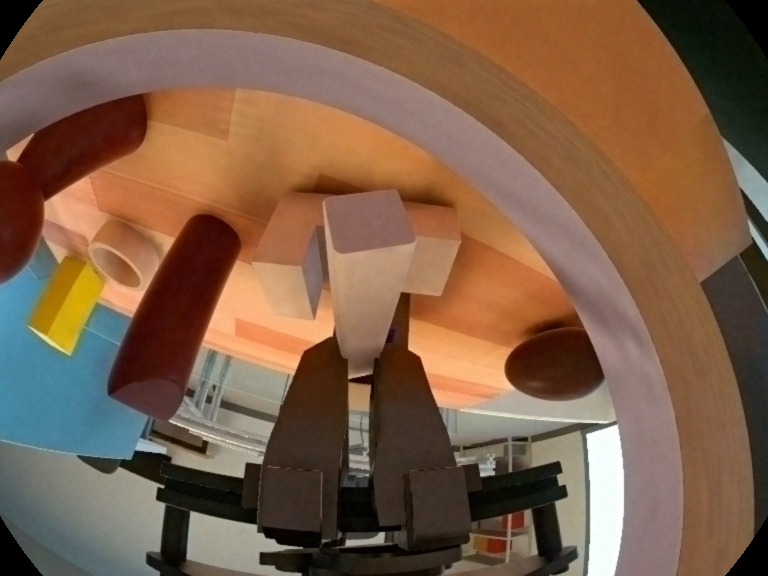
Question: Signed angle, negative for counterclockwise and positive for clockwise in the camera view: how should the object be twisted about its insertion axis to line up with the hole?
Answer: 20°
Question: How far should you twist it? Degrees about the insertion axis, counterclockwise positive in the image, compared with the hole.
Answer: -20
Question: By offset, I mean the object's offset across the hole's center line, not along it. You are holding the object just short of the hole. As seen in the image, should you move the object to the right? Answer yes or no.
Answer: Yes
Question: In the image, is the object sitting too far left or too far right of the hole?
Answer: Left
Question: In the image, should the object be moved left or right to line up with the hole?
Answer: Right
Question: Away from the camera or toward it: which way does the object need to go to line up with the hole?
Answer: away
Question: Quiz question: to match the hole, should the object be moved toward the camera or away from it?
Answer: Away from it
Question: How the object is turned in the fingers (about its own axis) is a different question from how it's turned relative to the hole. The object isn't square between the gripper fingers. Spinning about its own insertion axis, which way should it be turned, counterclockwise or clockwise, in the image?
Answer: clockwise
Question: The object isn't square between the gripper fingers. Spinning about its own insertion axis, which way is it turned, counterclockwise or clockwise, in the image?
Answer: counterclockwise
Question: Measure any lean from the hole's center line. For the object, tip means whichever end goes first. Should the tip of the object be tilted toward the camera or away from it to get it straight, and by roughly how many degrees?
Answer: Toward the camera, 7°
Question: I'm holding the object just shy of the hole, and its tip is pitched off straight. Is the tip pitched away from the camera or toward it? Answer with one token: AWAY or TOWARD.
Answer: AWAY
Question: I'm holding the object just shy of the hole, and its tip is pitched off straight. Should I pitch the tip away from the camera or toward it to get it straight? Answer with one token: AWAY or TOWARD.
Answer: TOWARD
